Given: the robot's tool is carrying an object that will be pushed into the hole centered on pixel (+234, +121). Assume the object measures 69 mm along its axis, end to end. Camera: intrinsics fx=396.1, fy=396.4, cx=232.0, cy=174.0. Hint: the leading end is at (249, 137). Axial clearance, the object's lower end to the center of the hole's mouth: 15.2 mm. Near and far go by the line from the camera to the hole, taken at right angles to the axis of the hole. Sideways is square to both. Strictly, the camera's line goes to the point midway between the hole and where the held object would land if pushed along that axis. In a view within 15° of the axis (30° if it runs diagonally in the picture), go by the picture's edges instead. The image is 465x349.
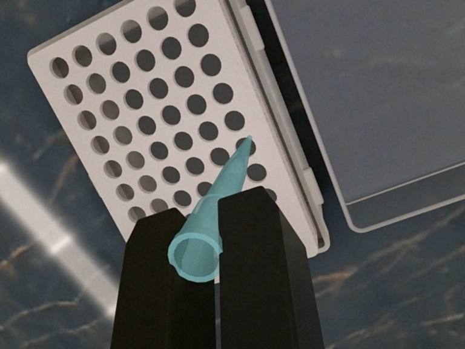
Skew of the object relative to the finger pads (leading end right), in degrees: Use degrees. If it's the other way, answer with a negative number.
0
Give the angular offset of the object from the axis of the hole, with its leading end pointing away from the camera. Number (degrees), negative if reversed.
-1
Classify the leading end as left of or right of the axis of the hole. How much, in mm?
7.3 mm right
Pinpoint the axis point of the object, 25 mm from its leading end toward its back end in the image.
(237, 163)
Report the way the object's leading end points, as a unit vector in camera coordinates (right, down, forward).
[0.17, -0.36, 0.92]
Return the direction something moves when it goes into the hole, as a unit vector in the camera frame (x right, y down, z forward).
[0.16, -0.34, 0.93]
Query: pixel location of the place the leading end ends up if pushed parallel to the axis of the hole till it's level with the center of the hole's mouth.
(254, 126)
